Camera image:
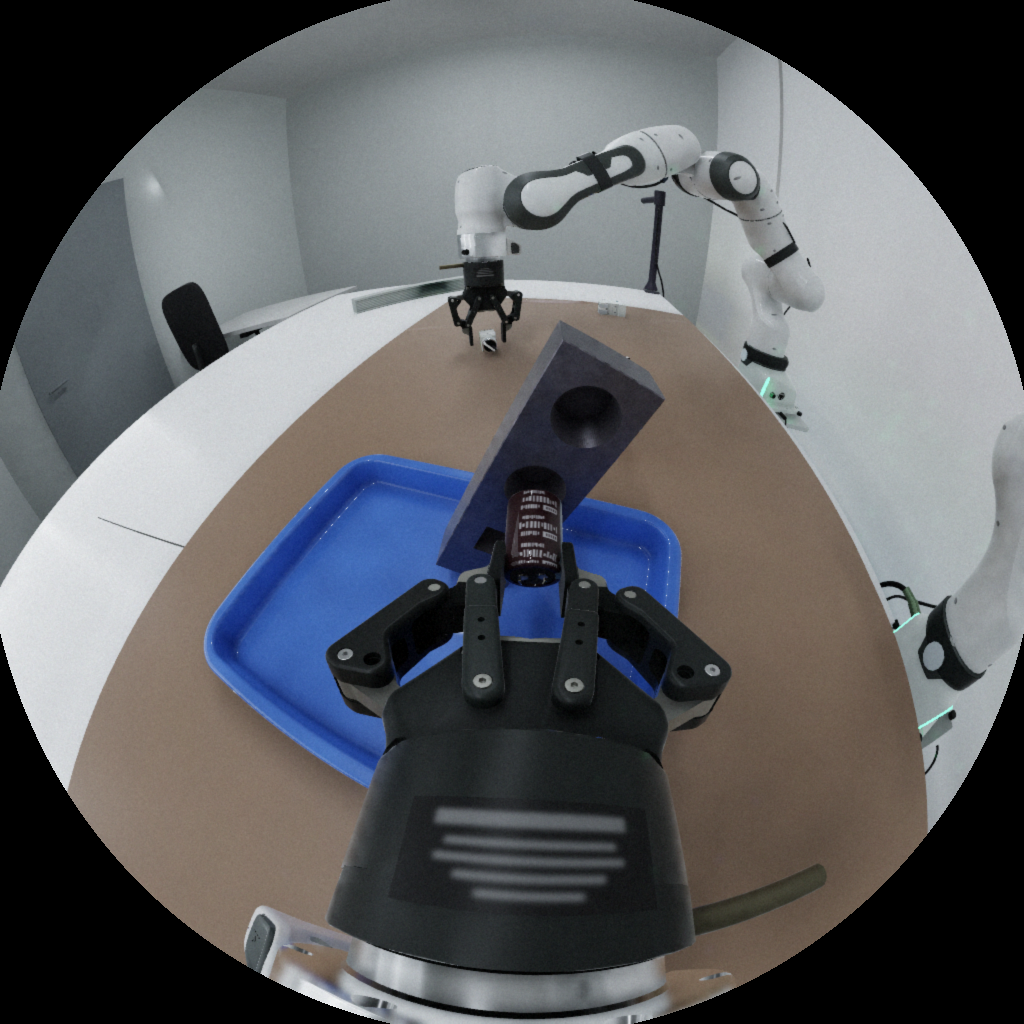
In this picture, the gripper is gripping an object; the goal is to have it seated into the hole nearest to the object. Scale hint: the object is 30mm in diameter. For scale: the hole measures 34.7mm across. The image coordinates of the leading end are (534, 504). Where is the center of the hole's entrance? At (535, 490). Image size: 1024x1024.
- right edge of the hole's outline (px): (566, 492)
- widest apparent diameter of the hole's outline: 62 px
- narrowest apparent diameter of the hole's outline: 47 px
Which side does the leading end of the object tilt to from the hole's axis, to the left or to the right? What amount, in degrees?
0.9° left
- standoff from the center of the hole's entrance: 0.64 cm
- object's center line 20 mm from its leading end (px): (533, 535)
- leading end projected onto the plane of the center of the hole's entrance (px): (535, 496)
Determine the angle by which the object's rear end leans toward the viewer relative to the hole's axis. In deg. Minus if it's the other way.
-12.0
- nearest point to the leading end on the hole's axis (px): (534, 498)
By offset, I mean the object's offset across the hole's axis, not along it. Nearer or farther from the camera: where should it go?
nearer
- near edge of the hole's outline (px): (536, 465)
